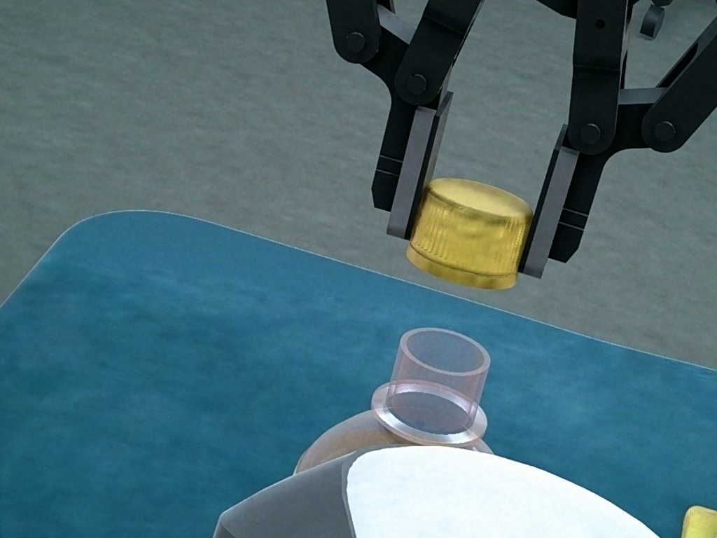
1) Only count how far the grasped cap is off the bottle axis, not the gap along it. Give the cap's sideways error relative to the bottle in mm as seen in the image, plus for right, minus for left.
-1.8 mm

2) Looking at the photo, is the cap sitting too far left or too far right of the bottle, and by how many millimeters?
Too far left, 1.8 mm

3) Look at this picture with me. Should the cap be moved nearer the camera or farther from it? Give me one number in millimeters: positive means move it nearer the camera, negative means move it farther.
+2.0 mm

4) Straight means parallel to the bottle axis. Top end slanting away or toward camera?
away

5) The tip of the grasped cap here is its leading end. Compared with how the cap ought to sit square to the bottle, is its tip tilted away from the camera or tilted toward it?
Toward it

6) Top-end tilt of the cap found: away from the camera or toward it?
The top end is tilted 8° away from the camera.
